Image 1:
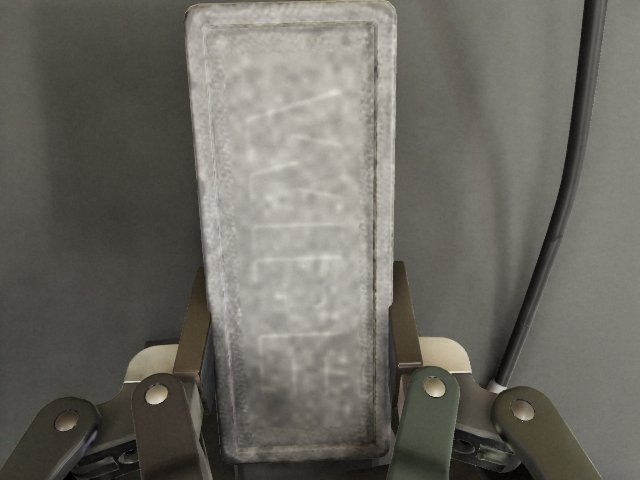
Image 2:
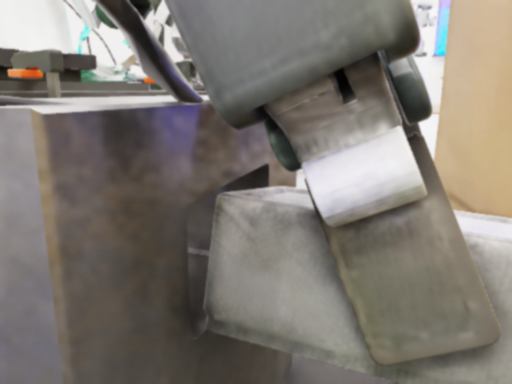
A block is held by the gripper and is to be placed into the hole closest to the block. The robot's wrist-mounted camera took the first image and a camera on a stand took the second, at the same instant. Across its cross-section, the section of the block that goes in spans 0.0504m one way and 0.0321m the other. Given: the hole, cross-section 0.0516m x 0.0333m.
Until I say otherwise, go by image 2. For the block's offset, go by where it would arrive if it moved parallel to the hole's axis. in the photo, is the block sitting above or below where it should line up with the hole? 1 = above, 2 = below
2

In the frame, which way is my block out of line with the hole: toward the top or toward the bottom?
bottom

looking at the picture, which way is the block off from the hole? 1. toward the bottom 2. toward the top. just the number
1

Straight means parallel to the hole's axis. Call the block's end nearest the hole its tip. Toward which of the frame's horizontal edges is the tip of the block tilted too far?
Toward the top edge

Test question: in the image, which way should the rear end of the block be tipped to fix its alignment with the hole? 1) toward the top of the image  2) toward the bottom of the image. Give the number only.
1

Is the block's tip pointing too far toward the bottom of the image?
No

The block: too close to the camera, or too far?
Too far

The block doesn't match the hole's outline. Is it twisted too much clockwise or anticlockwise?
clockwise

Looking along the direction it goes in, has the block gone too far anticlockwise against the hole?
No

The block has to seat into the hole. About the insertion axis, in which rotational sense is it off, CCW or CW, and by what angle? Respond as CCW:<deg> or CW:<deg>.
CW:11
